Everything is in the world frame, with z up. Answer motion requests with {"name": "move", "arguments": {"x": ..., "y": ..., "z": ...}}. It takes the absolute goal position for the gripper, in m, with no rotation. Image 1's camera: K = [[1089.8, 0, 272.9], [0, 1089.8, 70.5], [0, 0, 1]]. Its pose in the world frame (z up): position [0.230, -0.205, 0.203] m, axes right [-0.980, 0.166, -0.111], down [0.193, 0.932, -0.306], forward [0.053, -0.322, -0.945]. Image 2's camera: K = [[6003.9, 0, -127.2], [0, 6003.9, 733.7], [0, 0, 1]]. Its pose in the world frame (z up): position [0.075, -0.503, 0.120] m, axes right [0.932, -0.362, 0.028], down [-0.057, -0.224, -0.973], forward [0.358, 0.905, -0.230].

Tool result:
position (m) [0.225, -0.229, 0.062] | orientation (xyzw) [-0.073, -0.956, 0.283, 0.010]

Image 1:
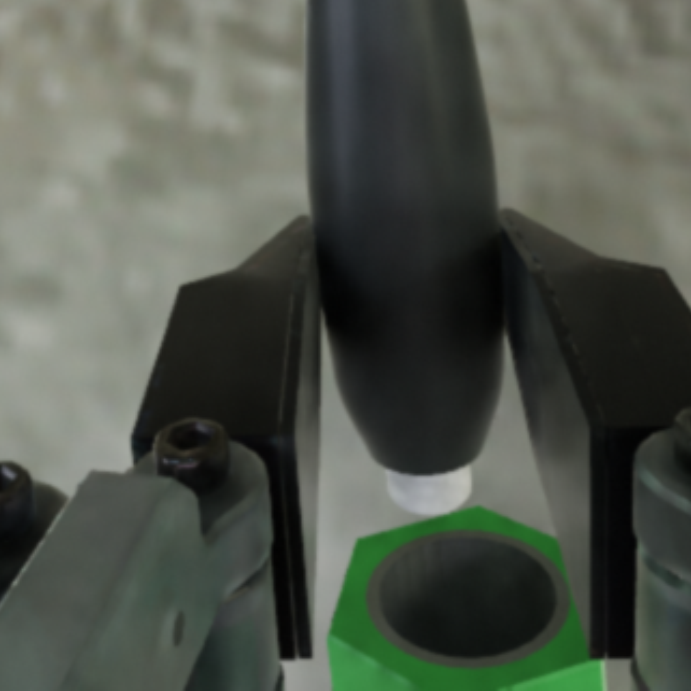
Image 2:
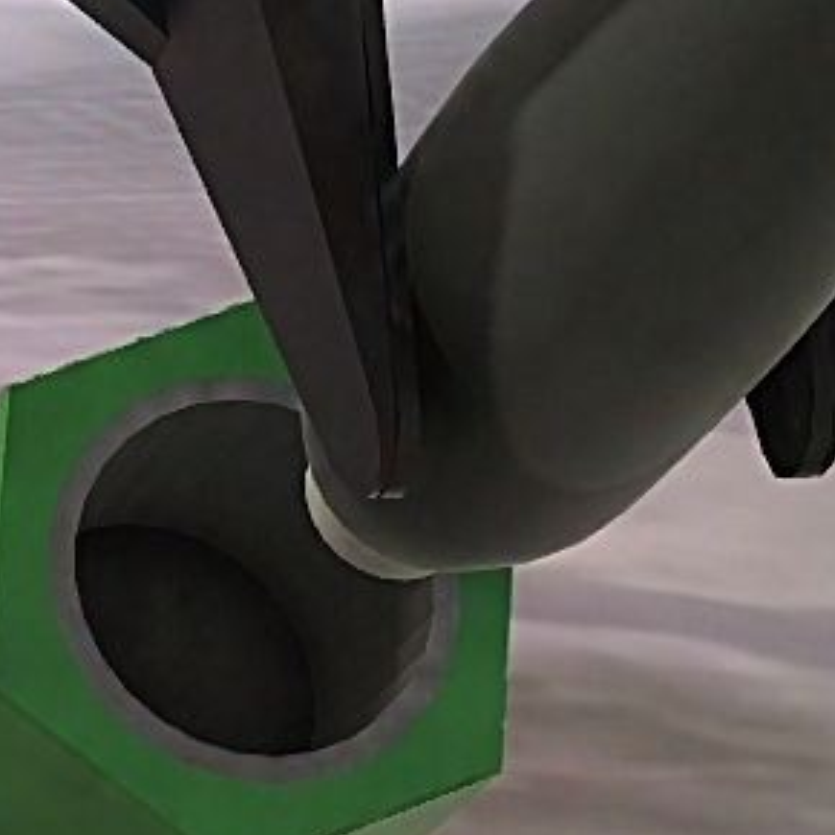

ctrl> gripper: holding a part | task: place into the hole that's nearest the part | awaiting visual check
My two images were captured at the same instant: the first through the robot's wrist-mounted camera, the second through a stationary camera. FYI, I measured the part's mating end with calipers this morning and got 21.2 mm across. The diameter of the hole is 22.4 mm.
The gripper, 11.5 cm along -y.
{"name": "move", "arguments": {"x": 0.225, "y": -0.344, "z": 0.062}}
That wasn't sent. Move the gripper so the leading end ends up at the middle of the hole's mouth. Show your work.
Now at [0.225, -0.229, 0.062]
Move by [-0.002, 0.013, -0.007]
x: 0.225 - 0.002 = 0.223
y: -0.229 + 0.013 = -0.216
z: 0.062 - 0.007 = 0.055
So: {"name": "move", "arguments": {"x": 0.223, "y": -0.216, "z": 0.055}}
